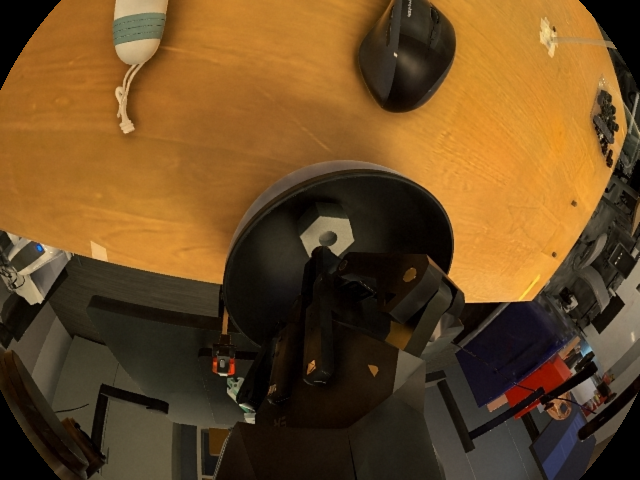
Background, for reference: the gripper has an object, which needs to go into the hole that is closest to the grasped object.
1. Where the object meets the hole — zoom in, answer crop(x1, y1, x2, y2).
crop(270, 190, 370, 290)
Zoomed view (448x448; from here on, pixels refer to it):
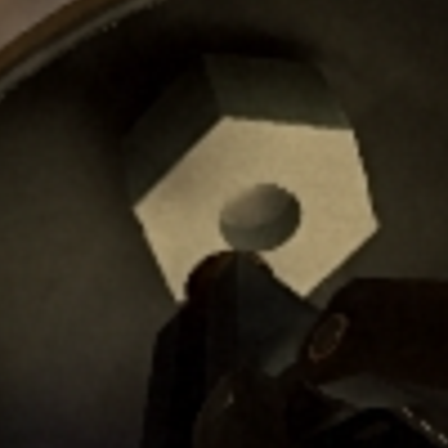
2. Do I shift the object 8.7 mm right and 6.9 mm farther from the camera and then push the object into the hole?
Yes. It's already straight, so go ahead.
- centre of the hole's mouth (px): x=260, y=219
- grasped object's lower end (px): x=229, y=283
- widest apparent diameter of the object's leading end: 90 px
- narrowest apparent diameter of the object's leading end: 68 px
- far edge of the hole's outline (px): x=269, y=250
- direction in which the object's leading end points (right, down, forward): [-0.18, -0.59, 0.79]
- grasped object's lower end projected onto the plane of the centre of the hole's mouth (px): x=206, y=205
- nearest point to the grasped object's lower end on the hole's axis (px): x=287, y=297
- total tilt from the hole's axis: 0°
